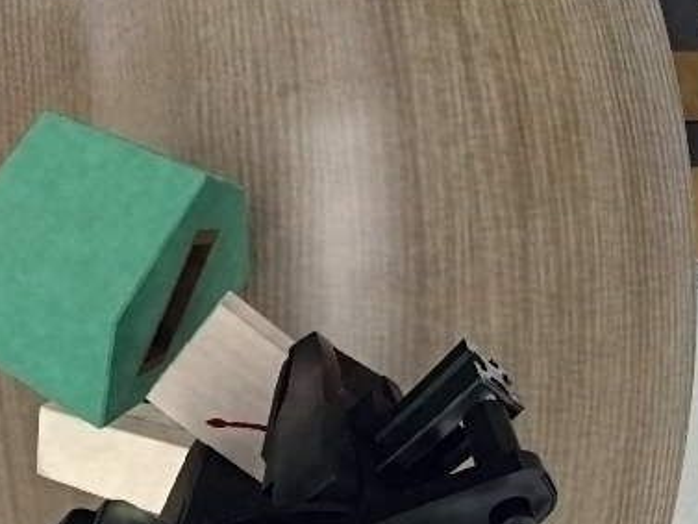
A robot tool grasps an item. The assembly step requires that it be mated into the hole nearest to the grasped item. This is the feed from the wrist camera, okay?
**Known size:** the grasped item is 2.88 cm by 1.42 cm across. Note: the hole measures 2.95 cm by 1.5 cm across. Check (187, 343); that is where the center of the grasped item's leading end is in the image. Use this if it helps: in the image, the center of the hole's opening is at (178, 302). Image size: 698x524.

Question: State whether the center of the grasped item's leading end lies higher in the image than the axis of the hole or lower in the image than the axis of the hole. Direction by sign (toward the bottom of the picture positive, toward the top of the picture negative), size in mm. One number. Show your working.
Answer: Leading end at (187, 343), hole at (178, 302)
Gap along the axis ≈ 6.2 mm
Pushed straight in, it lands at (163, 331)
Its miss has a component of 32.8 px toward the bottom of the picture
Scale that way ≈ 4.33 px/mm
Offset = 32.8 / 4.33 = 7.6 mm
Answer: 7.6
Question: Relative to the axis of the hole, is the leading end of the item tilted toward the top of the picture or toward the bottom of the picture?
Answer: up
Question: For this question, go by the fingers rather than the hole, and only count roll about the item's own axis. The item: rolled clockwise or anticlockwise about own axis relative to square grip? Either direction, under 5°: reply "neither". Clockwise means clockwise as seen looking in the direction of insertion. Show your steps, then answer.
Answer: Across its leading end, its midline runs from (151, 387) to (225, 295)
Square in the fingers, that would run from (155, 382) to (222, 299)
So it's rolled about 11° clockwise
Answer: clockwise
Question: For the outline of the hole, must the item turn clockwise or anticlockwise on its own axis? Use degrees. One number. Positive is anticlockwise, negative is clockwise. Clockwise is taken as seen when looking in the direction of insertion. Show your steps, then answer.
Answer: Across its leading end, its midline runs from (151, 387) to (225, 295)
Matched to the hole, that would run from (151, 388) to (225, 295)
So it's rolled about 2° anticlockwise
Answer: -2
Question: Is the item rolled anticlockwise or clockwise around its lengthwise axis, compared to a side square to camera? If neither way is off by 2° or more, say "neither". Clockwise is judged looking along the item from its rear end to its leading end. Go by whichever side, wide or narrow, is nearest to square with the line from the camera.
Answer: anticlockwise
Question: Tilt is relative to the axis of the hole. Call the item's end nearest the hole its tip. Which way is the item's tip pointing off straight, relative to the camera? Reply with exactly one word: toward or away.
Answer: toward
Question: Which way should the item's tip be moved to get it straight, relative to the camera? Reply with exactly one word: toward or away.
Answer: away
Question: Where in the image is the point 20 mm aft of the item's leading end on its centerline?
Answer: (255, 396)
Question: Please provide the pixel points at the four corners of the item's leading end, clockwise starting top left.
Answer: (229, 289), (220, 303), (143, 398), (159, 377)
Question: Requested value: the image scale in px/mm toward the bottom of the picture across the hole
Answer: 4.3
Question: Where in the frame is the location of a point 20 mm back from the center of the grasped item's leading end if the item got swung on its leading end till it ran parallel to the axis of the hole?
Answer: (265, 383)
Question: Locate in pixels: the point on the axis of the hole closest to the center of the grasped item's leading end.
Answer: (202, 314)
